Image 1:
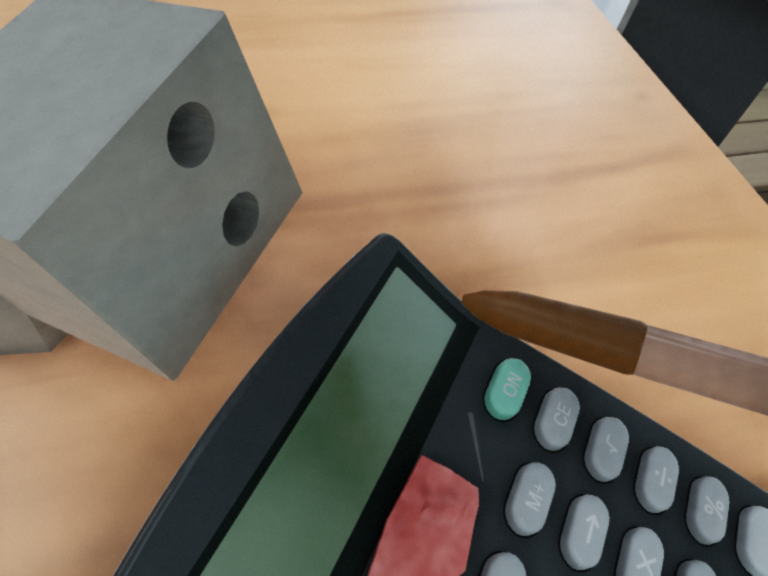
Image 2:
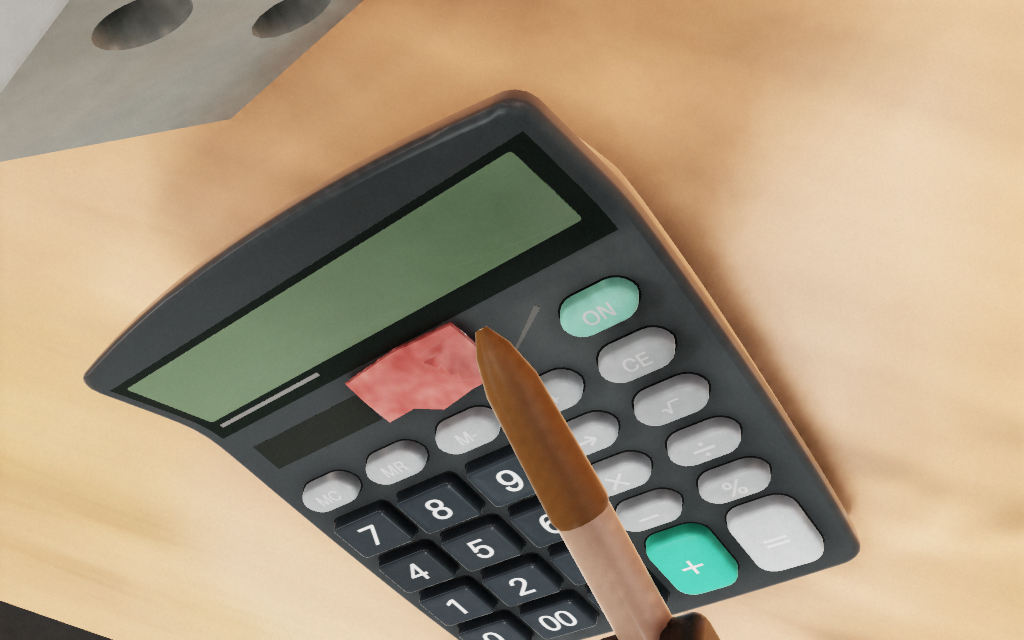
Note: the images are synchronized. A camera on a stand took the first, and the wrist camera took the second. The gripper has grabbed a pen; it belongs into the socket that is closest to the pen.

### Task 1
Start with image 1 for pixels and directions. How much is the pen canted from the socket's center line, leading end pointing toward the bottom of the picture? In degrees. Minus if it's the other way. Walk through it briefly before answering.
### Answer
Leading end at (463, 298)
50 mm back along its center line: (736, 378)
If it were straight, that would be at (735, 383)
The difference has a component of 5.6 px toward the top of the picture
At about 5.82 px/mm, that's 5.6 / 5.82 = 1.0 mm
Its back end leans asin(1.0 / 50) = 1° that way, so its leading end points toward the bottom of the picture
Final answer: 1
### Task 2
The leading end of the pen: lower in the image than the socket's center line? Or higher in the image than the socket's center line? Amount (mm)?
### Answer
2.4 mm lower
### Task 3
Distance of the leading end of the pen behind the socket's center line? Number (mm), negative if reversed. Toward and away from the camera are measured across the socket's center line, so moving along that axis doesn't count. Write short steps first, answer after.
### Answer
Image 1: leading end at (463, 298), socket at (241, 219)
Image 2: leading end at (480, 329), socket at (292, 14)
Let g be the gap along the axis, d the offset away from image 1's camera, and s the offset downward in image 1
s ≈ 2.4 mm
In image 1 it looks 46.2 mm out along the axis: 0.8 g + 0.6 d - 0.01 s = 46.2
In image 2 it looks 2.8 mm across the axis (right is positive): 0.93 d - 0.36 s = 2.8
Solving: g = 54.8 mm, d = 3.9 mm
Final answer: 3.9
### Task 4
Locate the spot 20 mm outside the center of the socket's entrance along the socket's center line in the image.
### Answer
(314, 241)
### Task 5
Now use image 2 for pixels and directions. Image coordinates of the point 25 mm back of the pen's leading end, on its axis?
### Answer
(555, 465)
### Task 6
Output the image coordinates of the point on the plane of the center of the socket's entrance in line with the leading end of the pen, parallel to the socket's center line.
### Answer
(312, 14)
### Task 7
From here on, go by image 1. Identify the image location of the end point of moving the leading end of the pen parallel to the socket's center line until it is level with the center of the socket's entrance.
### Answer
(248, 232)
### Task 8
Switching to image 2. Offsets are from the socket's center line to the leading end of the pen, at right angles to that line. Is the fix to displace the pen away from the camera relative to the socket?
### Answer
No
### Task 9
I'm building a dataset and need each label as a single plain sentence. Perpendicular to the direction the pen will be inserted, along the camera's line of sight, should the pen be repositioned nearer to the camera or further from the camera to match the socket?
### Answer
It should be repositioned nearer to the camera.
